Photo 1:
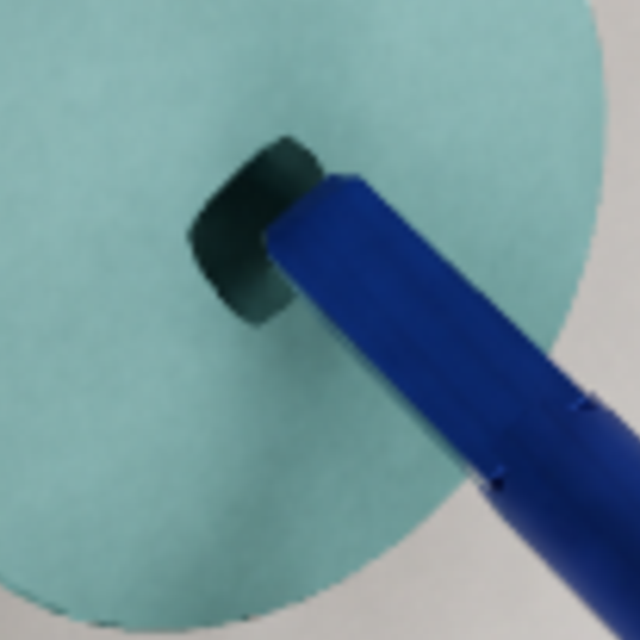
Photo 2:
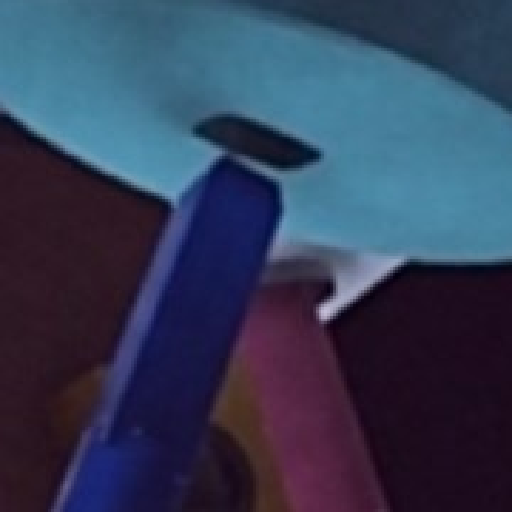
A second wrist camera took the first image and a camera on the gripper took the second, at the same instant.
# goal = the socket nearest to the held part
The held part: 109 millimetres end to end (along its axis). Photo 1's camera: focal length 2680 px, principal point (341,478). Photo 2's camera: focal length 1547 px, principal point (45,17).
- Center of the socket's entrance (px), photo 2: (256,143)

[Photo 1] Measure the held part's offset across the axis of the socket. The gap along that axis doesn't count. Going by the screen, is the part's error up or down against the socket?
The error is up on the screen.

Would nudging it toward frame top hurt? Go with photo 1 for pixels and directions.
Yes
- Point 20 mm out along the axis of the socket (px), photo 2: (195,346)

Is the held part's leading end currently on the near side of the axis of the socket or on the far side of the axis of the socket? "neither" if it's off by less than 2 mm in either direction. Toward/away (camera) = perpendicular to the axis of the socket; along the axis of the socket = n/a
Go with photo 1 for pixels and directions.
neither
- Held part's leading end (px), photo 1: (315,226)
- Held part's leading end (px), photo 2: (240,177)
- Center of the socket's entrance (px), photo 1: (270,232)
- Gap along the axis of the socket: 3 mm
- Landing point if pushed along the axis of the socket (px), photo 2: (249,146)
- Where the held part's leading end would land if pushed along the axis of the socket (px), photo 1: (289,212)
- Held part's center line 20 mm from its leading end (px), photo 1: (474,385)

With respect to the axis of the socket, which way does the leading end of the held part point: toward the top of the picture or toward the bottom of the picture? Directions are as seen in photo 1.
Up

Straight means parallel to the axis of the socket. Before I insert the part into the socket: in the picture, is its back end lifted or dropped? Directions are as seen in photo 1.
Dropped
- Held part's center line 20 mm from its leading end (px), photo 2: (169,365)
